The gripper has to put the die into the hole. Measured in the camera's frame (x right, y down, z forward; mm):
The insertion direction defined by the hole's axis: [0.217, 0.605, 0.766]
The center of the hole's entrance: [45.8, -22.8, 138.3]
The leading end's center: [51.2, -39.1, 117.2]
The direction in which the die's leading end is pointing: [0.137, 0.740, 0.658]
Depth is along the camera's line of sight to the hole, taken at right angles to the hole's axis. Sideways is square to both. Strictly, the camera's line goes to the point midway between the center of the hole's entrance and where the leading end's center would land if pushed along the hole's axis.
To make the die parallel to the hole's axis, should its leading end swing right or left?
right
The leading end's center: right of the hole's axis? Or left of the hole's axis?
right
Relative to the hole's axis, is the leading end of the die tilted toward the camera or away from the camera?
toward
